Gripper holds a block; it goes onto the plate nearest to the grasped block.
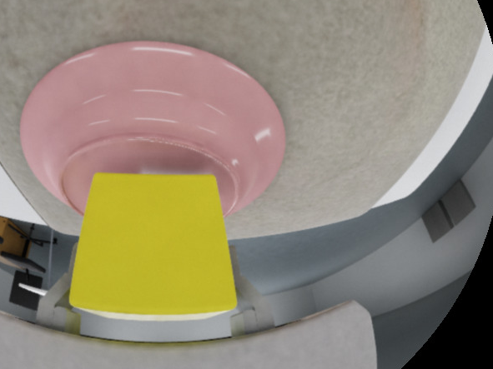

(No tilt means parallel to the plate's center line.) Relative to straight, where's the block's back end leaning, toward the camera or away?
It's leaning toward the camera.
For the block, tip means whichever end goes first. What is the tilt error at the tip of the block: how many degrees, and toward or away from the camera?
2.1° away from the camera
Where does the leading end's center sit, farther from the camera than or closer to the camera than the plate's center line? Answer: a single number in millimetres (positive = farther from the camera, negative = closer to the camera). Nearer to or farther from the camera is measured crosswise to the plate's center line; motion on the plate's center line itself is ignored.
-20.1
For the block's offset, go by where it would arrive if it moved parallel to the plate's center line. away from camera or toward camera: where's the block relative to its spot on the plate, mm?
toward camera, 20.1 mm
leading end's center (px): [155, 205]
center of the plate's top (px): [148, 202]
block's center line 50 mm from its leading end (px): [154, 292]
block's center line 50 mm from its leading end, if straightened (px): [153, 292]
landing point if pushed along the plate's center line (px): [155, 186]
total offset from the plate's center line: 20.6 mm
